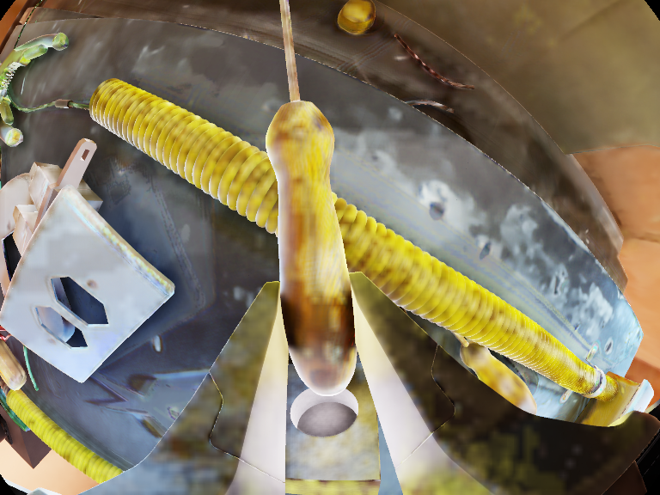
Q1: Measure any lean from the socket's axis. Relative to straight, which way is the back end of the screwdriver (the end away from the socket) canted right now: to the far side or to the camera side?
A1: Far side

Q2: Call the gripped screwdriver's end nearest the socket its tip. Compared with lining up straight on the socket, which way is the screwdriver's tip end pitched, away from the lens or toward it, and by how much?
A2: Toward the lens, 5°

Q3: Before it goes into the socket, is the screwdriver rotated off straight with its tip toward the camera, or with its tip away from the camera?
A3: It's rotated with its tip toward the camera.

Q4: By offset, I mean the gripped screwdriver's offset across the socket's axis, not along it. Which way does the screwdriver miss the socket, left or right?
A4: right

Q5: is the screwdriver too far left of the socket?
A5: no

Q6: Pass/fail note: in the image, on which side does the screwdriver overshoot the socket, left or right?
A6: Right

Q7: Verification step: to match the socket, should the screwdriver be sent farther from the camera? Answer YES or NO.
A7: NO

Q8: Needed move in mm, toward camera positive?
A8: 8.6 mm
